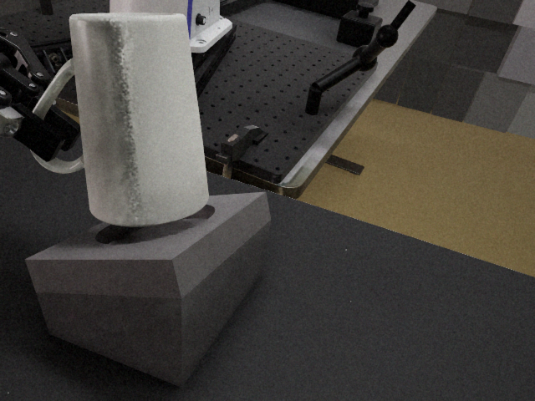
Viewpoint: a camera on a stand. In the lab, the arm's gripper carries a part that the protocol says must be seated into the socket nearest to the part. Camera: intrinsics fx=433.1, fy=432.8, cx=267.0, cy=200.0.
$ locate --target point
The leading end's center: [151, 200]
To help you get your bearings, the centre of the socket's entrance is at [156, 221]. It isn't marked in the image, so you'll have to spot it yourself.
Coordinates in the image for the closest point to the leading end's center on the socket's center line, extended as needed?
[151, 200]

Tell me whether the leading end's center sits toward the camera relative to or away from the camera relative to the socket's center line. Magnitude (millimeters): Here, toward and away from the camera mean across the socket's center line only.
Can't tell exactly from this view: somewhere between 11.0 mm toward and 3.0 mm away. I'd look again from closer, or from another side.

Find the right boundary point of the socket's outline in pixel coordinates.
[214, 207]

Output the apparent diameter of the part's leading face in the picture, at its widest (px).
119 px

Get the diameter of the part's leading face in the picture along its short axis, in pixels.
47 px

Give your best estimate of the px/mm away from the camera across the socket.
0.3

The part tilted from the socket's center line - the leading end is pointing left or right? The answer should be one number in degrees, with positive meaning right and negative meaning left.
-6

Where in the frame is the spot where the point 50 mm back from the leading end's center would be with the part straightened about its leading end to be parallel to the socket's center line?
[134, 133]

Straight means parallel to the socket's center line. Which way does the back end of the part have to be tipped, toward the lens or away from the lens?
Away from the lens

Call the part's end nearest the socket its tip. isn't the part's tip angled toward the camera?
no

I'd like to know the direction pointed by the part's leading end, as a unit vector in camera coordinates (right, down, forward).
[0.00, 0.91, 0.42]

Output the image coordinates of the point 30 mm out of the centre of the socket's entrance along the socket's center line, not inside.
[147, 183]

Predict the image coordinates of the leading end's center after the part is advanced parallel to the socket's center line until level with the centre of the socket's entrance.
[156, 221]

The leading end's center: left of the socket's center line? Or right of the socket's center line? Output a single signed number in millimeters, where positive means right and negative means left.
-0.3
